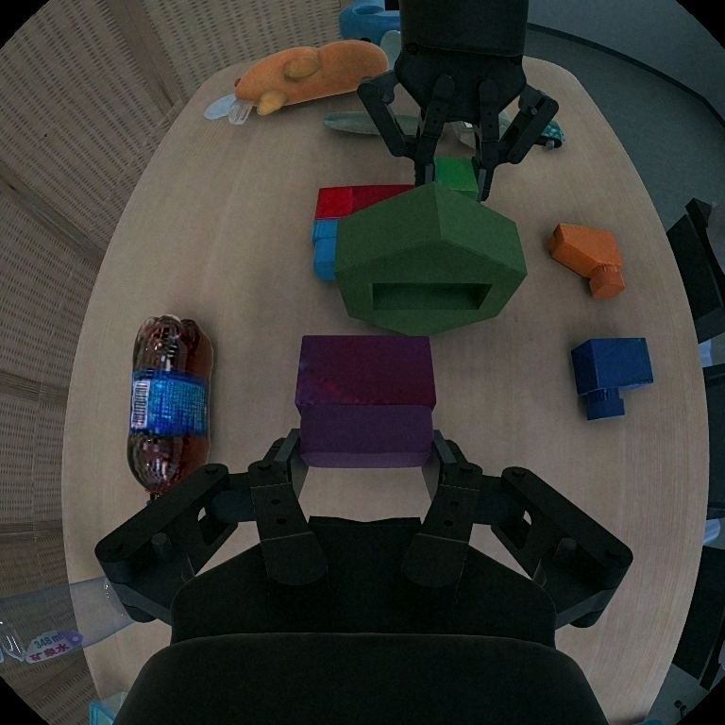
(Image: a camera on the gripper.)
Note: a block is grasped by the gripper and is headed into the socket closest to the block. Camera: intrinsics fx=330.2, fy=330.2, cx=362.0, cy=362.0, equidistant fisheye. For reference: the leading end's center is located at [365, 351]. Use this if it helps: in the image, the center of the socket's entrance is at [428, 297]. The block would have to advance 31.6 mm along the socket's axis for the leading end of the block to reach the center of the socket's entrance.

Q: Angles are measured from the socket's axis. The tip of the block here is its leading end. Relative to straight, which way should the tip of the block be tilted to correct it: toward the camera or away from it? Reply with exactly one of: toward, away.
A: toward
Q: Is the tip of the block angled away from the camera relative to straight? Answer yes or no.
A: yes
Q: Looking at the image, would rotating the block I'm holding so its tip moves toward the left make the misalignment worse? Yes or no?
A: Yes
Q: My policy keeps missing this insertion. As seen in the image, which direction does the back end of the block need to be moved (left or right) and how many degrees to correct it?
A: Left, 3 degrees
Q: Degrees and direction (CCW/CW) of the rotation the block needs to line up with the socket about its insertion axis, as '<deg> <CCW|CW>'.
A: 5 CCW
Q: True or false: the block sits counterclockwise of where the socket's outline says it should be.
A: False.
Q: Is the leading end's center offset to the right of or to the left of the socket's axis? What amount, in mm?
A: left, 34.6 mm
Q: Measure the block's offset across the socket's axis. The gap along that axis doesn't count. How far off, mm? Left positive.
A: 34.6 mm
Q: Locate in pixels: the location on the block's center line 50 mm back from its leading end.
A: [366, 444]
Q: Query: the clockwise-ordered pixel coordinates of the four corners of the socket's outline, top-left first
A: [368, 283], [493, 284], [478, 310], [372, 310]
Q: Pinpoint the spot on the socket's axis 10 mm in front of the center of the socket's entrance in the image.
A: [430, 313]
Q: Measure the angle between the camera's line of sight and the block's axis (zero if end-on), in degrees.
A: 57°
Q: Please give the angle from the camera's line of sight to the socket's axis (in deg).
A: 64°
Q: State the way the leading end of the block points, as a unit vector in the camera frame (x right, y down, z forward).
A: [0.00, -0.86, 0.51]
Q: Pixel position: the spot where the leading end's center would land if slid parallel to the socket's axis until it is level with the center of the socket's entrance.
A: [366, 297]
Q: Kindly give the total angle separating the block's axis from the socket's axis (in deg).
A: 16°
